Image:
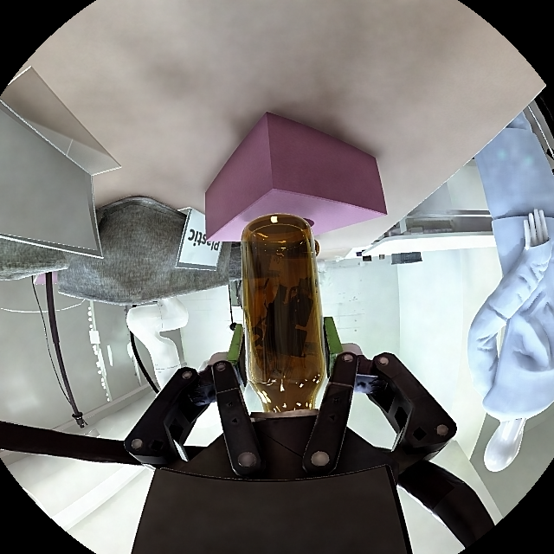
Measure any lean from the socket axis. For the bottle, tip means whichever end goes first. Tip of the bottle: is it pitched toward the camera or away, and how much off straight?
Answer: Away, 15.3°
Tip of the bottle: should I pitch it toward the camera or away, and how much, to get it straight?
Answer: Toward, 15.3°
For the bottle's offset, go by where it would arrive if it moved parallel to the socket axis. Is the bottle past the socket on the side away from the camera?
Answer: No
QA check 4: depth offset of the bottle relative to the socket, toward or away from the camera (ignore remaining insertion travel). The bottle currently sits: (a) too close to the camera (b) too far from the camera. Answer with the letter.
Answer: a
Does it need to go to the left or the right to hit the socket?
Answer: right
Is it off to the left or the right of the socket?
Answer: left
